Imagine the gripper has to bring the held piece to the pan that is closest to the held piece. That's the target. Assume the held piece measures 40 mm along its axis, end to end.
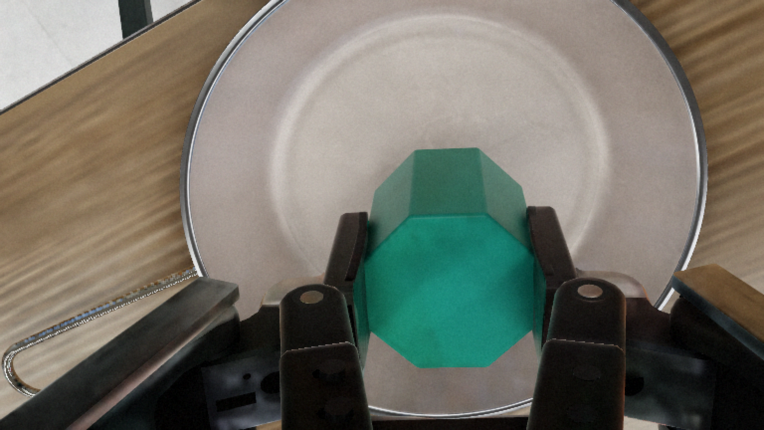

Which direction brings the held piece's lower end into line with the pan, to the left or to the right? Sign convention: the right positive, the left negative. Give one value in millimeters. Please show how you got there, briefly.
Leading end at x=448, y=216, pan at x=442, y=211
Gap along the axis ≈ 4.1 mm
Pushed straight in, it lands at x=447, y=209
Its miss has a component of 5.1 px to the right
Scale that way ≈ 3.85 px/mm
Offset = 5.1 / 3.85 = 1.3 mm
Answer: -1.3

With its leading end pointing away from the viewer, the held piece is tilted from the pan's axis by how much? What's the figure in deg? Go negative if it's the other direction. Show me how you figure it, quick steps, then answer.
If it were straight, the held piece would be seen about 25° from end-on
It's seen about 25° from end-on
Its tail end leans 25 - 25 = 0°
Answer: 0

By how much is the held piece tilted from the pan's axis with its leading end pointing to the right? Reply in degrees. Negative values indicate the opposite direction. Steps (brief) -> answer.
Leading end at x=448, y=216
30 mm back along its center line: x=449, y=272
If it were straight, that would be at x=457, y=273
The difference has a component of 7.7 px to the left
At about 4.53 px/mm, that's 7.7 / 4.53 = 1.7 mm
Its tail end leans asin(1.7 / 30) = 3° that way, so its leading end points to the right
Answer: 3

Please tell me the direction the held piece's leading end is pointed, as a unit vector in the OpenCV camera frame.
[0.07, -0.42, 0.91]

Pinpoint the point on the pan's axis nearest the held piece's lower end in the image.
x=443, y=217
